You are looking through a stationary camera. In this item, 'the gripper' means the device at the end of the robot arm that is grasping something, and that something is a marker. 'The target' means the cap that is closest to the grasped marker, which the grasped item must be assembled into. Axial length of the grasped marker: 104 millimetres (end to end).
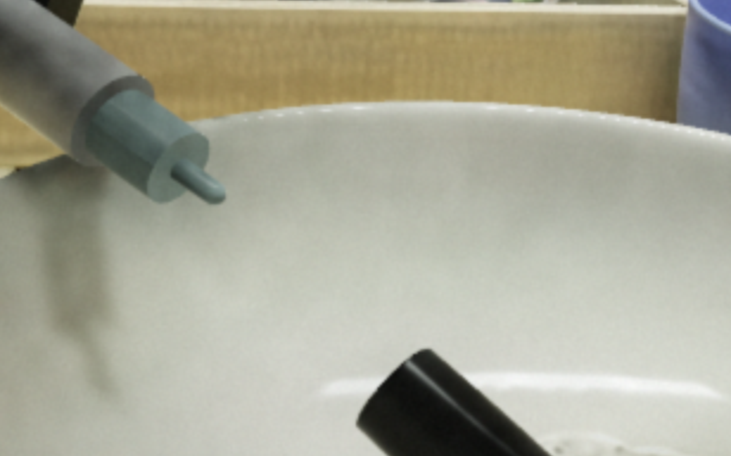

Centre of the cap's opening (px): [392, 386]
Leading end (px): [223, 200]
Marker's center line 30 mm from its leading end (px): [29, 61]
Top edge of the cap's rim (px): [424, 351]
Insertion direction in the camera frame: [0.75, 0.66, -0.09]
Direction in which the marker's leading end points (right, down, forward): [0.81, 0.56, -0.16]
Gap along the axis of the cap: 27.8 mm
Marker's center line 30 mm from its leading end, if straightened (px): [37, 31]
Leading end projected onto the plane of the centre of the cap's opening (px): [402, 362]
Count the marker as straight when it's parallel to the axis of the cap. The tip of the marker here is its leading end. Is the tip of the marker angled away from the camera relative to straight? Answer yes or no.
no
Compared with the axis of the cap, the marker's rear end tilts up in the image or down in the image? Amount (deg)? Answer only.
Down, 6 deg
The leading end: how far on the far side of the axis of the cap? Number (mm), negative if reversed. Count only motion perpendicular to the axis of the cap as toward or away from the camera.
-5.3
